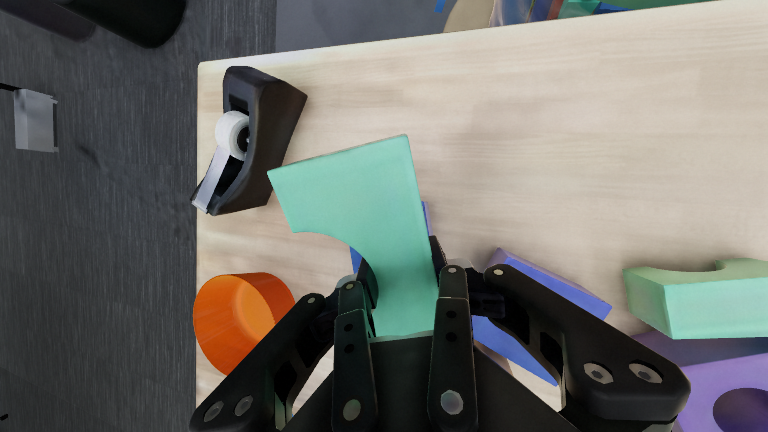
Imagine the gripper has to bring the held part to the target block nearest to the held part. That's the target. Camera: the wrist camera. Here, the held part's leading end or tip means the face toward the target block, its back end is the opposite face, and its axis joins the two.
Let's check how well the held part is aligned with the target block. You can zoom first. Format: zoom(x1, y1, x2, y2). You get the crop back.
zoom(200, 0, 560, 360)
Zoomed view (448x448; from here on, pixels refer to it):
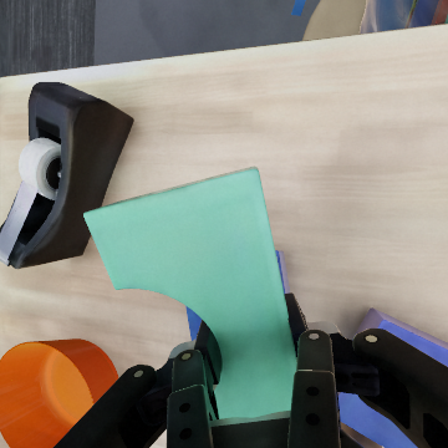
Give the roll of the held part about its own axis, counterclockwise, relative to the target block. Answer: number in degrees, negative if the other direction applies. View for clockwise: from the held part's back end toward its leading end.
1
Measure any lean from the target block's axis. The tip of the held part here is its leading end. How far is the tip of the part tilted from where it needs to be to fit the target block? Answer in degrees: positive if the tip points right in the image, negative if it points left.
-11°
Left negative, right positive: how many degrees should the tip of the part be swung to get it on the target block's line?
11°
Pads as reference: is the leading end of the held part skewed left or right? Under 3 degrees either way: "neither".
neither
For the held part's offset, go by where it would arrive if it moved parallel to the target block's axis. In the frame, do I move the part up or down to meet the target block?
down
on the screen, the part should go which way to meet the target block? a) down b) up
a
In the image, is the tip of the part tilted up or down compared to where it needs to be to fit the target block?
up
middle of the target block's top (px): [234, 309]
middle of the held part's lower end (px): [222, 309]
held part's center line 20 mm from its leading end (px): [219, 328]
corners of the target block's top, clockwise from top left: [178, 265], [278, 249], [295, 357], [194, 363]
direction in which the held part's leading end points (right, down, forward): [0.07, -0.36, 0.93]
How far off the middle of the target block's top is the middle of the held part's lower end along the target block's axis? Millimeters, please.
Hard to tell at this size: probably 29 to 50 mm. A closer look would help.
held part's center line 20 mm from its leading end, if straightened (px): [211, 317]
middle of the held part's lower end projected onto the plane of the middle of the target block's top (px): [236, 300]
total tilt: 21 degrees
